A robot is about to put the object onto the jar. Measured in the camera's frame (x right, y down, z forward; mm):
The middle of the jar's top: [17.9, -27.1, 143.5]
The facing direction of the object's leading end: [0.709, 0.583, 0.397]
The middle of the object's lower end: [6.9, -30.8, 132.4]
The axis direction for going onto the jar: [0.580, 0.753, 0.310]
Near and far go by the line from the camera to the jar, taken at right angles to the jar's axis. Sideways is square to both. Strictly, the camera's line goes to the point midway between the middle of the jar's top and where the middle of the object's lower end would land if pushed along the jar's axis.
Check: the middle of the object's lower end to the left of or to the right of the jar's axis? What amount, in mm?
Left, 4.8 mm
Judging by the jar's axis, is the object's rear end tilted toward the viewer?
Yes
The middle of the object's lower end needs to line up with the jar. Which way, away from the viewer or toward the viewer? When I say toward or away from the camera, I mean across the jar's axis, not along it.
Away
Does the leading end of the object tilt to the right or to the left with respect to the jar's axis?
Right
